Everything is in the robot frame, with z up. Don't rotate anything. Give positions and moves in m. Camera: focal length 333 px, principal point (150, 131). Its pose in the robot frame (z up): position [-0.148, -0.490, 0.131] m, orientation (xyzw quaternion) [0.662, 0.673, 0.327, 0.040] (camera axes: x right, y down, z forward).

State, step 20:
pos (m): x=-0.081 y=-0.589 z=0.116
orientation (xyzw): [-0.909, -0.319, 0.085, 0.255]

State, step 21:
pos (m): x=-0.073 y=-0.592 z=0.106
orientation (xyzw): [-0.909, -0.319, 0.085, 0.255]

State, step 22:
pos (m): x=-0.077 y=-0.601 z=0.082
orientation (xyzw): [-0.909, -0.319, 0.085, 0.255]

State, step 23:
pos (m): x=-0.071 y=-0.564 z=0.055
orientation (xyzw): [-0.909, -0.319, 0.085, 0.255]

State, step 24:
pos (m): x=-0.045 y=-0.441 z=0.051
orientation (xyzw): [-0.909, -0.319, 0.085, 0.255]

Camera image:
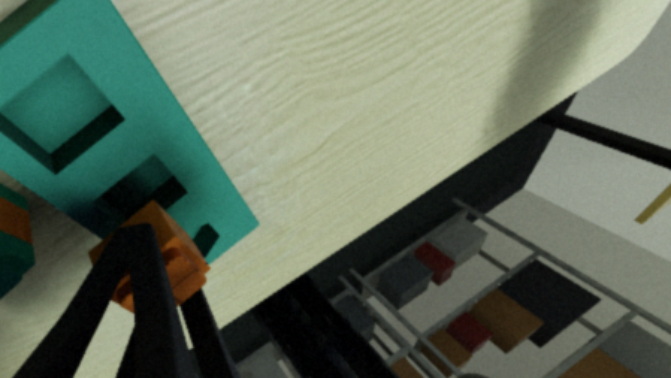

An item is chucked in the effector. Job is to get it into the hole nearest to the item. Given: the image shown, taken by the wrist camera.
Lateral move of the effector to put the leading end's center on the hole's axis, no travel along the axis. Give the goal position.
x=-0.054 y=-0.435 z=0.051
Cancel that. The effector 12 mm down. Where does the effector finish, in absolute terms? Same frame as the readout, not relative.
x=-0.045 y=-0.441 z=0.039
